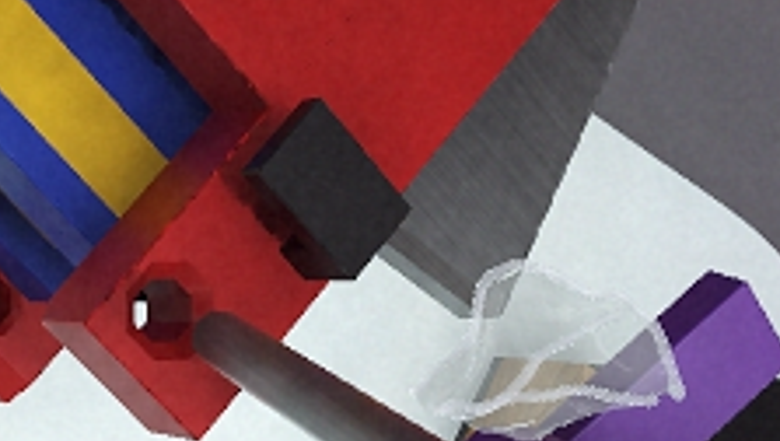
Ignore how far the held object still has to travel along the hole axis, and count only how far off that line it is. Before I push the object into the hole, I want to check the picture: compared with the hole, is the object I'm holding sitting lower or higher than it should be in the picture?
lower
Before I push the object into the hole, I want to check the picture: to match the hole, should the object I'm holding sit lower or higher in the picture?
higher
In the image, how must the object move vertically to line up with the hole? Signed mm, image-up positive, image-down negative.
+1.7 mm
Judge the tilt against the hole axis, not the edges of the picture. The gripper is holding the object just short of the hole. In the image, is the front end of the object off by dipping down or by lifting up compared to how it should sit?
up
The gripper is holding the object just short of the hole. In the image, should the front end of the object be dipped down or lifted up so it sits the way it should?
down
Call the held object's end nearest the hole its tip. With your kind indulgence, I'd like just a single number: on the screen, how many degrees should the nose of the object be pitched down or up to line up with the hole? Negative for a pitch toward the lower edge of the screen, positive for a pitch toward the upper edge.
-11°
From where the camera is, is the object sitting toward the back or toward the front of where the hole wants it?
back
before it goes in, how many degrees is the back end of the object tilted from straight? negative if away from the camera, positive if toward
+7°
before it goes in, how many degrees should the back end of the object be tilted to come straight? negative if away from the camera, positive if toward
-7°
